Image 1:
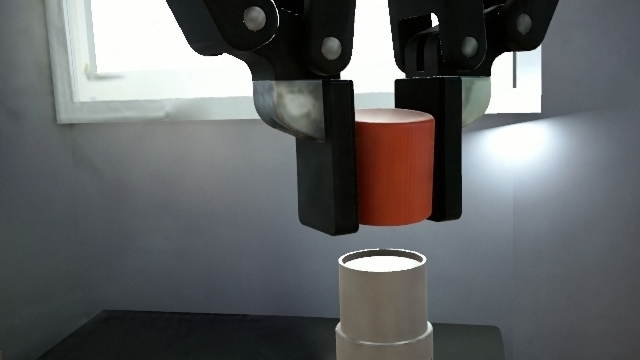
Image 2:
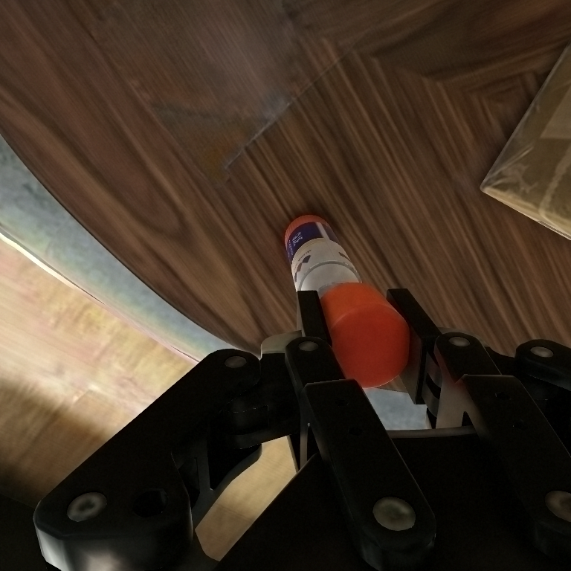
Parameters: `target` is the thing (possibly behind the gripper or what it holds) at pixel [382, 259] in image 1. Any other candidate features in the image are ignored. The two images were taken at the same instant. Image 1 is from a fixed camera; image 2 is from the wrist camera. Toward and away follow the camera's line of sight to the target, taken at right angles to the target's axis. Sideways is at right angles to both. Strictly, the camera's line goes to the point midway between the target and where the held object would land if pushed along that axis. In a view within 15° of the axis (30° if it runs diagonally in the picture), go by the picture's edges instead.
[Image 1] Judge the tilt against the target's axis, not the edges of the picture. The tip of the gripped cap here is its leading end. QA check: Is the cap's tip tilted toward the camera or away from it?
The tip is tilted 6° away from the camera.

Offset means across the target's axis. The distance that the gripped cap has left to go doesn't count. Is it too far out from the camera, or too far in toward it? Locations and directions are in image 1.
Too far in toward the camera, 3.6 mm.

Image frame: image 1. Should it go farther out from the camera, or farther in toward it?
Farther out from the camera, 3.6 mm.

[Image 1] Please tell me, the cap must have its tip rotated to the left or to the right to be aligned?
To the right.

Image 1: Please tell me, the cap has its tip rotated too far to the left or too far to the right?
Too far to the left.
